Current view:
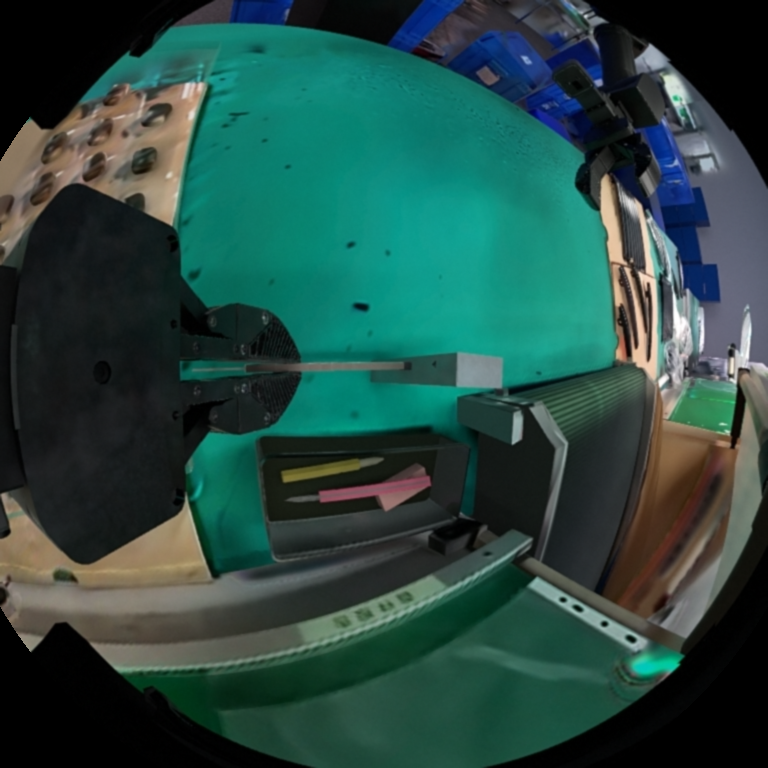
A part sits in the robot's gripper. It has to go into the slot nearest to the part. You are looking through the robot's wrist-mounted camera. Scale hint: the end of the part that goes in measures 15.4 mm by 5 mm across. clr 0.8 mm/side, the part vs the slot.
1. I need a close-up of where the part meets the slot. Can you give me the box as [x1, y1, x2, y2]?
[310, 330, 410, 430]
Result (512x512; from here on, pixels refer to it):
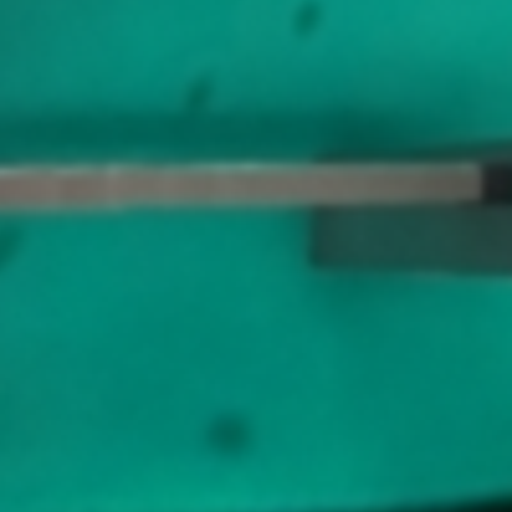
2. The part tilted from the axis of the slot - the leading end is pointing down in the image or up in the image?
Up
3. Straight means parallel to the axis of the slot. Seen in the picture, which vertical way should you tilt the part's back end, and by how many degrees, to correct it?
Up, 4°
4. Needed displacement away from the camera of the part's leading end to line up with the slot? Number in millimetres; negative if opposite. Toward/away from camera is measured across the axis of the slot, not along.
-2.7
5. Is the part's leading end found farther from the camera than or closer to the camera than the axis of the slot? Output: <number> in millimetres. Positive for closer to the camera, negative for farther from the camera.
-2.7
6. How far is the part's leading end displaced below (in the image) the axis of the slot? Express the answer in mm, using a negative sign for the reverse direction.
+0.2
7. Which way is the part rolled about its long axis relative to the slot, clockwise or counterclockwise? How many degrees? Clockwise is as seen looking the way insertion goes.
Clockwise, 3 degrees
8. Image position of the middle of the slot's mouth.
[489, 183]
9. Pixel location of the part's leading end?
[459, 182]
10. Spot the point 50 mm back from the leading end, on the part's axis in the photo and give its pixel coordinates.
[128, 186]
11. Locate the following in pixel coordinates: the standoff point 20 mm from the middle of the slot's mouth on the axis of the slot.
[365, 174]
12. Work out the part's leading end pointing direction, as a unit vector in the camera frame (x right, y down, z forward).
[0.90, -0.03, 0.44]
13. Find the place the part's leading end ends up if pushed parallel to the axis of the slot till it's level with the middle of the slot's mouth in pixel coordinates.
[479, 183]
